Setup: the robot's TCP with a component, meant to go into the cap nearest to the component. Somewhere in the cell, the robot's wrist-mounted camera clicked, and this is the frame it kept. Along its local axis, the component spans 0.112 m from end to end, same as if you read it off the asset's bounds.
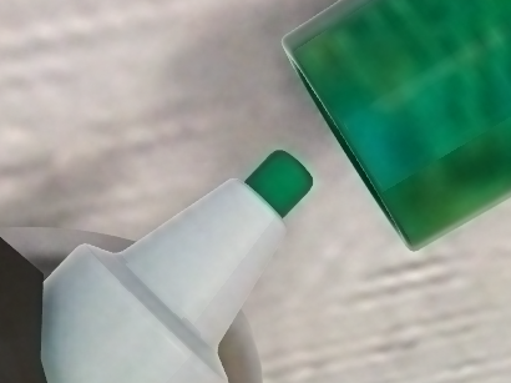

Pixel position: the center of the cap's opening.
(344, 146)
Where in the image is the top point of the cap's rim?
(290, 59)
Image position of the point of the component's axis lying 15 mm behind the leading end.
(142, 326)
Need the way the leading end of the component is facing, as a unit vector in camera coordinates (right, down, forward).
[0.69, -0.72, 0.02]
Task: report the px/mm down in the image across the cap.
14.7
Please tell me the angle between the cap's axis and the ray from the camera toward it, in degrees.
88 degrees
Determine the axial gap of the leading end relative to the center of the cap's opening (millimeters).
3.2 mm
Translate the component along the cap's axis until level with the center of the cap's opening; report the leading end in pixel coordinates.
(340, 137)
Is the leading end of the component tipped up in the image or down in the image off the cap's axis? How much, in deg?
Up, 15 degrees
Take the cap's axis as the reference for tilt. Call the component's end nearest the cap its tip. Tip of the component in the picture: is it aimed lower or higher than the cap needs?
higher
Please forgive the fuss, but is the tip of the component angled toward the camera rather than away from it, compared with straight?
No
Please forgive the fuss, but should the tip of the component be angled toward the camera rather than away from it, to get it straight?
Yes
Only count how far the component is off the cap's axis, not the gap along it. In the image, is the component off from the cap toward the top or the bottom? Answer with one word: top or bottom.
top
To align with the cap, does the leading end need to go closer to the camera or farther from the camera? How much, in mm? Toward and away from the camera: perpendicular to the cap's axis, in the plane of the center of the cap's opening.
Unclear from this view: probably between 1.0 mm closer and 11.0 mm farther. A closer look or another angle would help.
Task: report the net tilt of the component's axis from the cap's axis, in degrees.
18 degrees
